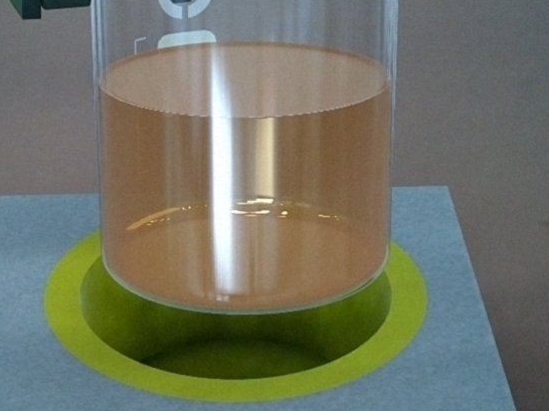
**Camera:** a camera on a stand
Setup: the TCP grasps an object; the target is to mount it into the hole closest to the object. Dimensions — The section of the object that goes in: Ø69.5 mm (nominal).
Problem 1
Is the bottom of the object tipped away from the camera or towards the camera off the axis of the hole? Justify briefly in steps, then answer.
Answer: If it were straight, the object would be seen about 59° from end-on
It's seen about 69° from end-on
Its back end leans 69 - 59 = 10° away from the camera, so its bottom points towards the camera
=> towards
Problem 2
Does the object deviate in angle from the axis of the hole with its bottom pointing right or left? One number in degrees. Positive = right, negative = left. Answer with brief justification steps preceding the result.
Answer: Bottom at (245, 265)
50 mm back along its center line: (244, 62)
If it were straight, that would be at (244, 75)
The difference has a component of 0.4 px left
At about 4.39 px/mm, that's 0.4 / 4.39 = 0.1 mm
Its back end leans asin(0.1 / 50) = 0° that way
=> 0
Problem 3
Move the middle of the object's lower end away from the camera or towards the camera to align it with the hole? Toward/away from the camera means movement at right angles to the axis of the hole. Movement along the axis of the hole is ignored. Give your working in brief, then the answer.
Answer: Bottom at (245, 265), hole at (234, 290)
Gap along the axis ≈ 5.0 mm
Pushed straight in, it lands at (245, 282)
Its miss has a component of 7.3 px away from the camera
Scale that way ≈ 2.17 px/mm
Offset = 7.3 / 2.17 = 3.4 mm
=> towards
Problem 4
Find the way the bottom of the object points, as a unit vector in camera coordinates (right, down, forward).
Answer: [0.01, 0.93, 0.37]
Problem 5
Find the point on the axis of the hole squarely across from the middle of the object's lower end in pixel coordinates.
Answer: (234, 272)
